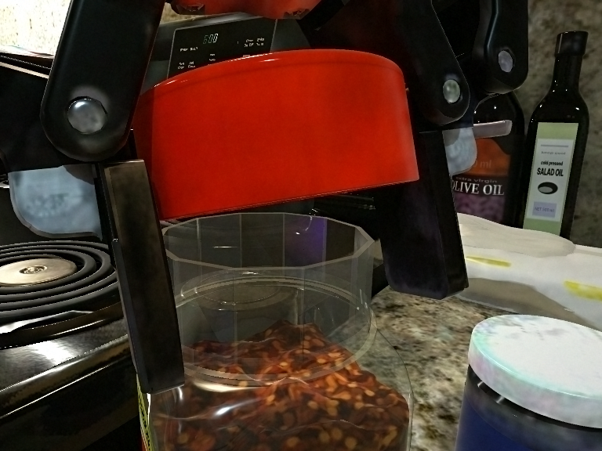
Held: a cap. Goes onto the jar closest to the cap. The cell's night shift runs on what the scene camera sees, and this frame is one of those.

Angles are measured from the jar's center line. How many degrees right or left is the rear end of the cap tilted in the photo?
10° left.

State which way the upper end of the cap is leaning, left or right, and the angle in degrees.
Left, 10 degrees

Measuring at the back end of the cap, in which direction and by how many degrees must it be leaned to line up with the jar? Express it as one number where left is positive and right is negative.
-10°

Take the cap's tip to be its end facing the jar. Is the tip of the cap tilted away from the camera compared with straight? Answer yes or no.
no

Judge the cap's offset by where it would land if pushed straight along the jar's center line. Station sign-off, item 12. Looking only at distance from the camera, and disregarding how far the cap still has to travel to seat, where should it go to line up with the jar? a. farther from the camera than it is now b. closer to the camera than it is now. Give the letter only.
a

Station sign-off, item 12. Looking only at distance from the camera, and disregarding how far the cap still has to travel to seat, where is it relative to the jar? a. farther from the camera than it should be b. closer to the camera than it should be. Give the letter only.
b

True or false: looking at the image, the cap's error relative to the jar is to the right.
True

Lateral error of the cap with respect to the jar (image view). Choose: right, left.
Right
